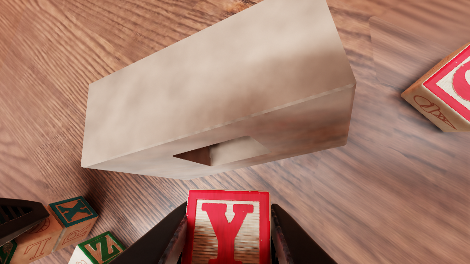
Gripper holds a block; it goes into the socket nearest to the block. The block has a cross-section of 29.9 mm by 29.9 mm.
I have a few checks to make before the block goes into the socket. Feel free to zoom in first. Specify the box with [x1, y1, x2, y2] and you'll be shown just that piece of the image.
[120, 64, 320, 264]
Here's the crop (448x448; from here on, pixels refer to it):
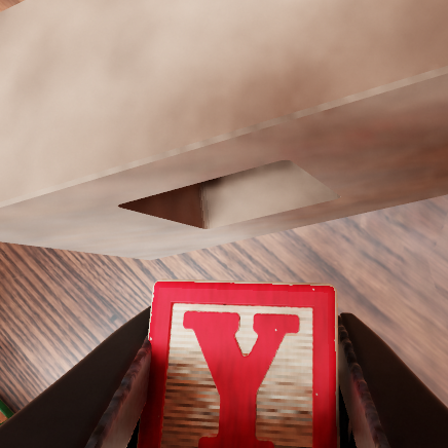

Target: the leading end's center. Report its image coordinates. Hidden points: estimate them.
[254, 287]

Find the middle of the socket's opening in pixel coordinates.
[238, 201]

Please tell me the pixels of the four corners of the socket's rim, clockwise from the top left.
[113, 205], [287, 158], [342, 197], [206, 229]

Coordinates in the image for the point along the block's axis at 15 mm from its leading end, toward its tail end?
[251, 374]

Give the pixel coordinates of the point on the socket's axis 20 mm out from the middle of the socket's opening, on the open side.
[253, 316]

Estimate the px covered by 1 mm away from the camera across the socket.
1.4

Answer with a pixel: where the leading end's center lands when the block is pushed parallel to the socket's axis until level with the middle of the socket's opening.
[244, 211]

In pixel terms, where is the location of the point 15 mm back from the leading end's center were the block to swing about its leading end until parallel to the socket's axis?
[266, 374]

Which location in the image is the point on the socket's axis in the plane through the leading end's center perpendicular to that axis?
[249, 283]

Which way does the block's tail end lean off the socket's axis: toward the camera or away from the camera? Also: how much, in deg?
1 deg away

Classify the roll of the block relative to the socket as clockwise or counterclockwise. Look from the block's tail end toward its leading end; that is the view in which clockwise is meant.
Clockwise

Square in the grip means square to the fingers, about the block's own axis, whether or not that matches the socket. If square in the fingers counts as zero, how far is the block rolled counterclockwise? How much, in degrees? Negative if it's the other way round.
+6

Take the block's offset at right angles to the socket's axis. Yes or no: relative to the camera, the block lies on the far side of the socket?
Yes

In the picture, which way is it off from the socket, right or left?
right

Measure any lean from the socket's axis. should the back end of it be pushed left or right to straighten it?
right

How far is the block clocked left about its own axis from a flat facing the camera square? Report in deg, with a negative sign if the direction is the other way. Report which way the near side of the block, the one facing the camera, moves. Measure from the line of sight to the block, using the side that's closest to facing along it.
+8
